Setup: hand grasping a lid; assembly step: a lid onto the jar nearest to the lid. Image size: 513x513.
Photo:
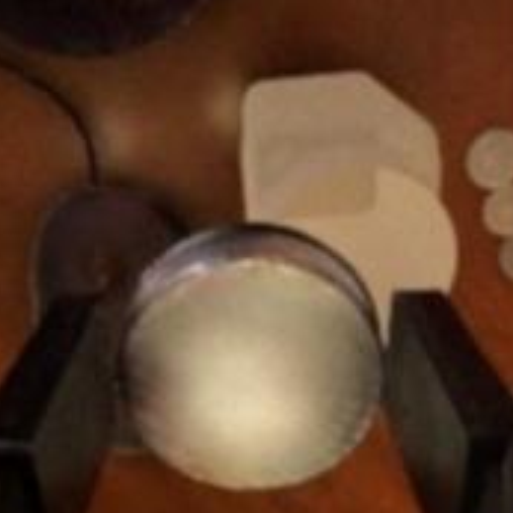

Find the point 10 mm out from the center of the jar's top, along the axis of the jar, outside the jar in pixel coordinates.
[366, 290]

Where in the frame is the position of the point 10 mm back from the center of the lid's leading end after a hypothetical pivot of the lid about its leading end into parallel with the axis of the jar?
[251, 379]

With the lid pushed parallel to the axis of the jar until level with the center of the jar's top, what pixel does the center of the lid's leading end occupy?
[252, 302]

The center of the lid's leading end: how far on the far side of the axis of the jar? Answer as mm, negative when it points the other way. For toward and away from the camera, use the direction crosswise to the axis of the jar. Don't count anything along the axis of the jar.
3.0

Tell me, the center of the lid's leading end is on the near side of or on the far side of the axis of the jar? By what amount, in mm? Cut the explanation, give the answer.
far side, 3.0 mm

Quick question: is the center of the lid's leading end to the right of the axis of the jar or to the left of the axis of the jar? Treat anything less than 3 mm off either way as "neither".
left

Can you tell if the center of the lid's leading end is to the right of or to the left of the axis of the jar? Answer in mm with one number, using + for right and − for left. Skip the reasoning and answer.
-21.2

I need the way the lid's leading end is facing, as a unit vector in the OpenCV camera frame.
[-0.01, -0.48, 0.88]

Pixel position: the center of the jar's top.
[358, 268]

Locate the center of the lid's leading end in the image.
[251, 348]

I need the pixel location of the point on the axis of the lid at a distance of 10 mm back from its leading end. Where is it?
[251, 378]

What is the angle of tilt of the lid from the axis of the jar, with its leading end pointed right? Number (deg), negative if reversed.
-0.2

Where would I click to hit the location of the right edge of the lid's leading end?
[381, 326]
